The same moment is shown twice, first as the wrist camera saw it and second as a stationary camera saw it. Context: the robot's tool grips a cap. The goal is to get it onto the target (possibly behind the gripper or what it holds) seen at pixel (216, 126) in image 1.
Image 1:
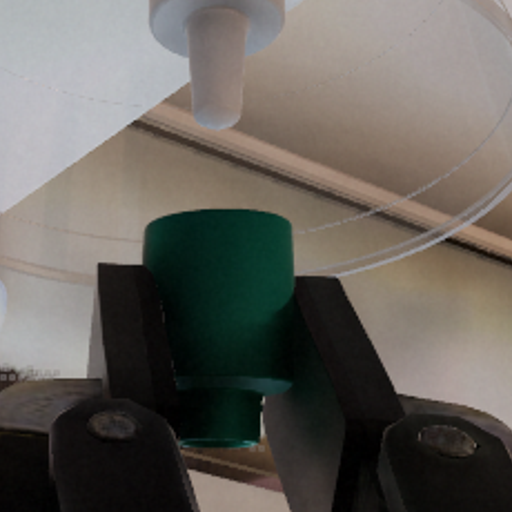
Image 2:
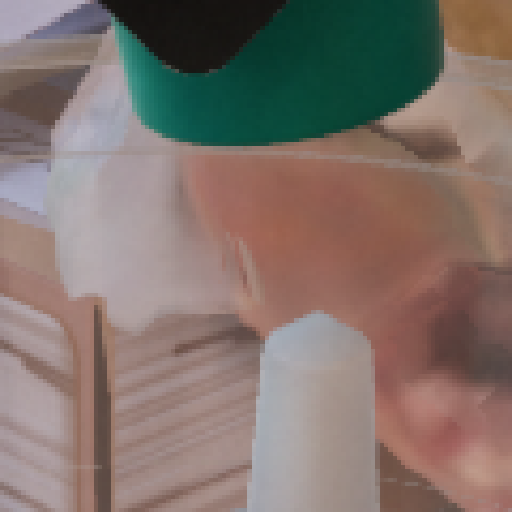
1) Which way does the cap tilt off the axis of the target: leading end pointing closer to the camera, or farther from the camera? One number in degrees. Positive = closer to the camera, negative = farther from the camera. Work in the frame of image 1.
11
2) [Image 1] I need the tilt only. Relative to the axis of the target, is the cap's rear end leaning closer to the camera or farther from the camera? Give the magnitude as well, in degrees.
Farther, 11°
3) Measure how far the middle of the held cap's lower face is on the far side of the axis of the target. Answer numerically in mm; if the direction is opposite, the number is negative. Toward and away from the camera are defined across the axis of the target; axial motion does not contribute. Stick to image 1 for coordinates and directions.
2
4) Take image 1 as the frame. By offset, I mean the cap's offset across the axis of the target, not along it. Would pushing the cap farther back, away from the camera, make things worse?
Yes
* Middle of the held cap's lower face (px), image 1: [217, 224]
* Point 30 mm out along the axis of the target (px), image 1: [216, 346]
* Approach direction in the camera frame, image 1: [0.06, -0.90, 0.43]
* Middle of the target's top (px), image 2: [318, 320]
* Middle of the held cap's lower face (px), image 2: [290, 90]
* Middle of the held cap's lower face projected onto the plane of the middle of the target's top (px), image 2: [284, 320]
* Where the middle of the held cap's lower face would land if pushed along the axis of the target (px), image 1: [217, 133]
